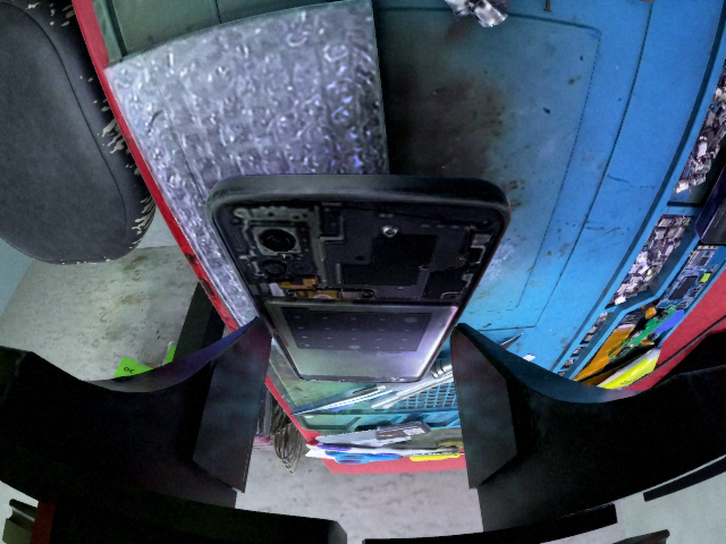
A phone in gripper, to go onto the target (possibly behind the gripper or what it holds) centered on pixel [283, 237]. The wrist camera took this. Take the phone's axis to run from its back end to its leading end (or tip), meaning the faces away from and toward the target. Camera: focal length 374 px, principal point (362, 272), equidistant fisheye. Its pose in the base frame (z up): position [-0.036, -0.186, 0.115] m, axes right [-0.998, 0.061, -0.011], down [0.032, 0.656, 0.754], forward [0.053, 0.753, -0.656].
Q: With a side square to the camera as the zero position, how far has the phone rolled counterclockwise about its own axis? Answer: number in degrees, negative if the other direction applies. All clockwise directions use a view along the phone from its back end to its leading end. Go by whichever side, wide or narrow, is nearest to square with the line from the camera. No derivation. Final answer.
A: 1
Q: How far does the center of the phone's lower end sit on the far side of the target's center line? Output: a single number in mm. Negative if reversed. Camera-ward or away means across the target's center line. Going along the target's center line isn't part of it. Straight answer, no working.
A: 16.9
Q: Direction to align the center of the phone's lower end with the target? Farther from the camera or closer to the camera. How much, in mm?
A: closer, 16.9 mm
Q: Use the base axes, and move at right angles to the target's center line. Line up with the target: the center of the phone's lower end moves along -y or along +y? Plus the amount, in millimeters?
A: -y, 23.8 mm
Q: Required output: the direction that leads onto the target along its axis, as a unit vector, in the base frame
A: [0.00, 0.00, -1.00]
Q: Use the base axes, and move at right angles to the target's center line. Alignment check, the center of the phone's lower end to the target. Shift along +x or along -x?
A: +x
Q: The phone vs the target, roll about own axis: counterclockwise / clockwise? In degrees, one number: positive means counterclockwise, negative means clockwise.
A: -7
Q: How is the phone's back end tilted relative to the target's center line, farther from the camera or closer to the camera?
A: farther
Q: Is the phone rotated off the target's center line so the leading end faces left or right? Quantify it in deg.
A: left, 1°
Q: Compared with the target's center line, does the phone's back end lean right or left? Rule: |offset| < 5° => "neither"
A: neither
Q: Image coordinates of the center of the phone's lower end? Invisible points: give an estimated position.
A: (359, 317)
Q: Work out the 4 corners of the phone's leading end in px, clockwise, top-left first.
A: (202, 174), (515, 178), (421, 371), (299, 369)
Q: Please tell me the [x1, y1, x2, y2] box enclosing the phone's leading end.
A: [202, 174, 515, 371]
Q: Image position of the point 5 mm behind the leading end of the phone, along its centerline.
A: (358, 329)
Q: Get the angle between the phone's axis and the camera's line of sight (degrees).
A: 66°
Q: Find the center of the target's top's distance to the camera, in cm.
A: 15.3 cm
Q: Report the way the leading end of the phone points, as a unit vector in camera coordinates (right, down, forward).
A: [0.02, -0.86, 0.51]
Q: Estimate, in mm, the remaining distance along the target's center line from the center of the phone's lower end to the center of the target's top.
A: 23.8 mm
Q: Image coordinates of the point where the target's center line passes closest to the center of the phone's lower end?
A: (273, 282)
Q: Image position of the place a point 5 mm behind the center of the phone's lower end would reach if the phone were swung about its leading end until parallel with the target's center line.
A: (359, 328)
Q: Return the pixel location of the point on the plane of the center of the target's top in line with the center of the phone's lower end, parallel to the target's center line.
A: (360, 273)
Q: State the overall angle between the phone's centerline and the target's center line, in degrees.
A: 10°
